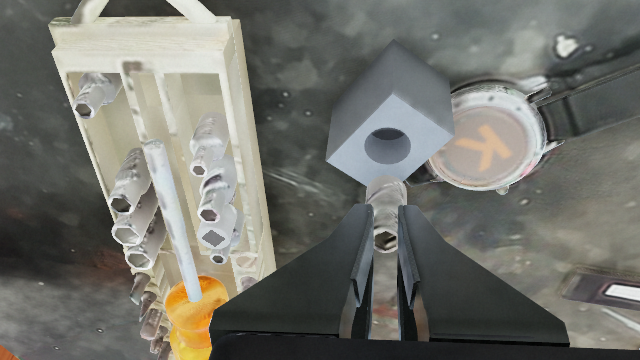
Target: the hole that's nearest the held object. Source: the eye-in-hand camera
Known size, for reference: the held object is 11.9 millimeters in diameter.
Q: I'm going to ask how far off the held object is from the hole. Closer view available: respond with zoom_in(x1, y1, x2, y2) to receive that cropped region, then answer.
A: zoom_in(280, 100, 500, 320)
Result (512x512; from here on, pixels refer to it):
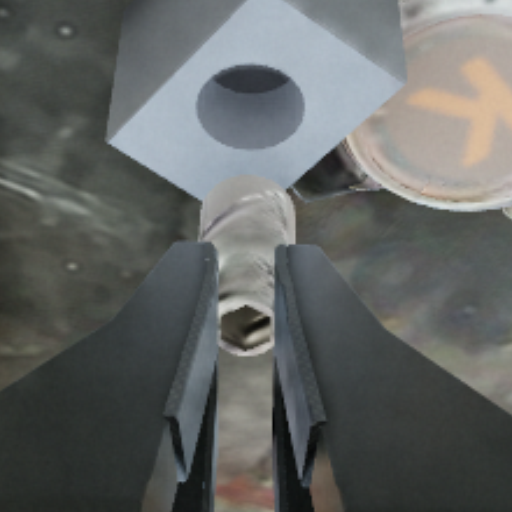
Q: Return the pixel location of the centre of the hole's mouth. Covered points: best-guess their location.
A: (250, 108)
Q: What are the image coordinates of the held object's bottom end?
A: (247, 212)
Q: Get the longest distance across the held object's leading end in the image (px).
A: 94
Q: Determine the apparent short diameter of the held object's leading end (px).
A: 79
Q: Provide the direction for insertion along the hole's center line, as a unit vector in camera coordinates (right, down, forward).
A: [0.10, -0.65, 0.75]
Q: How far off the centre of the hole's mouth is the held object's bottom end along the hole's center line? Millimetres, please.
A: 18.2 mm
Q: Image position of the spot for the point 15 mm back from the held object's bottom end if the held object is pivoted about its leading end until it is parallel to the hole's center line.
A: (245, 295)
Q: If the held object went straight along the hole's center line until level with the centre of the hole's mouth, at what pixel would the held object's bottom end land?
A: (249, 125)
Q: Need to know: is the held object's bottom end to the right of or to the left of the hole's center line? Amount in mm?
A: 0.0 mm
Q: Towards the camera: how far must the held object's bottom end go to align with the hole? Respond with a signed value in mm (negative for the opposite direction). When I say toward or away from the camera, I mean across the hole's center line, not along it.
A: 3.0
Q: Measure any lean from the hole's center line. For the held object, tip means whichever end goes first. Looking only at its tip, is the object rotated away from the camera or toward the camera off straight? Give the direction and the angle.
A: Away from the camera, 10°
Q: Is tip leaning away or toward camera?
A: away
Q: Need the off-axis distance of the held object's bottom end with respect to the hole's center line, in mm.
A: 3.0
